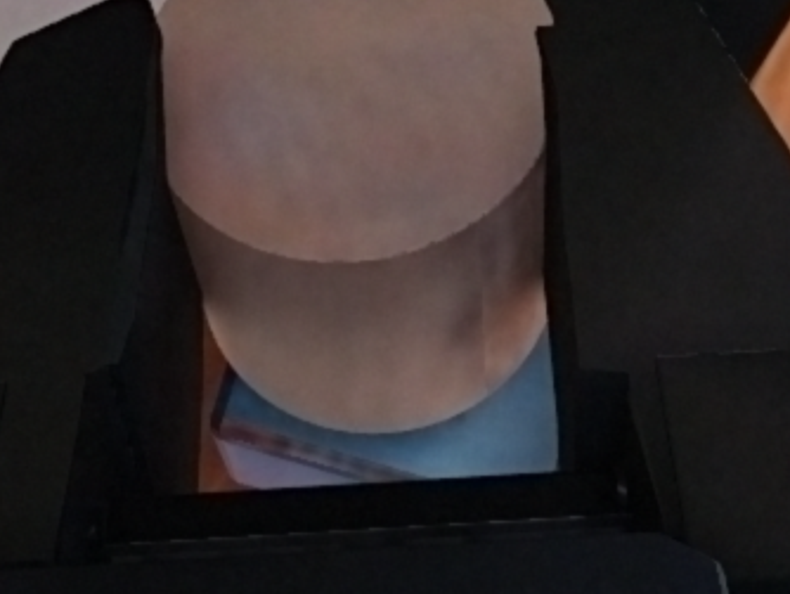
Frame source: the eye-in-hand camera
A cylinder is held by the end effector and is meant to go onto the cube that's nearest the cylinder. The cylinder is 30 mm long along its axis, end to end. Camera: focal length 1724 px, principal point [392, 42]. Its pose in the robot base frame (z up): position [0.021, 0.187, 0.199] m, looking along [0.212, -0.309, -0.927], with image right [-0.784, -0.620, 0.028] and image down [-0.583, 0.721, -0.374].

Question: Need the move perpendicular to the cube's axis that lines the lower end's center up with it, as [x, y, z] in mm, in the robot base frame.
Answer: [-4.6, -0.8, 0.0]
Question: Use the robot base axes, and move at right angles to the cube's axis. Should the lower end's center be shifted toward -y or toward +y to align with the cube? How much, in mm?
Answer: -y, 0.8 mm
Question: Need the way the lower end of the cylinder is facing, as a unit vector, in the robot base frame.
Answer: [-0.20, 0.11, -0.97]
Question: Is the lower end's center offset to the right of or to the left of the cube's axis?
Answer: Left
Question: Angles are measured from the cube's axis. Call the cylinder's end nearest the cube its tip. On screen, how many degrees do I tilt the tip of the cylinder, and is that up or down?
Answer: 12°, up
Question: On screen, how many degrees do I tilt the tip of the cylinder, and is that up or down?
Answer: 12°, up
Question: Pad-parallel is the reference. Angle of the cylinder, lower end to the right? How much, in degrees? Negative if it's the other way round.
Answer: 0
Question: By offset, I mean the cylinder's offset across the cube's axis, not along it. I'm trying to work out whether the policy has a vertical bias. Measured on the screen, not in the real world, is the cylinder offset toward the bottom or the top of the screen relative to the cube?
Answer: Top
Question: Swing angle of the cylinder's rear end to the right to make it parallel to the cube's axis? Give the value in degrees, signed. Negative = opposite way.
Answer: 5
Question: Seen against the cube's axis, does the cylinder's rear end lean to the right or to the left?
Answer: Left
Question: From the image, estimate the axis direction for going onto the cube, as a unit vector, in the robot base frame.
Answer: [0.00, 0.00, -1.00]
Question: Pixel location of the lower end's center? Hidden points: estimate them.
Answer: [378, 265]
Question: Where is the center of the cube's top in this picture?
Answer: [425, 310]
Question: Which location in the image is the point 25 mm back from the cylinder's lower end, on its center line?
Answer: [354, 105]
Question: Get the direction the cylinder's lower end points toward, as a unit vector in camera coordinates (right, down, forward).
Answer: [0.06, 0.56, 0.83]
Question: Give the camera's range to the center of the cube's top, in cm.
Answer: 14.9 cm
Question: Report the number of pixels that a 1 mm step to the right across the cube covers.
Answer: 11.7
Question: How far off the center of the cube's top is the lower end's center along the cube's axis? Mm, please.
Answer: Unclear when looking along the axis: about 2 to 18 mm. A side view would help.
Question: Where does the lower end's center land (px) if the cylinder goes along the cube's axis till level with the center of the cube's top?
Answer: [377, 284]
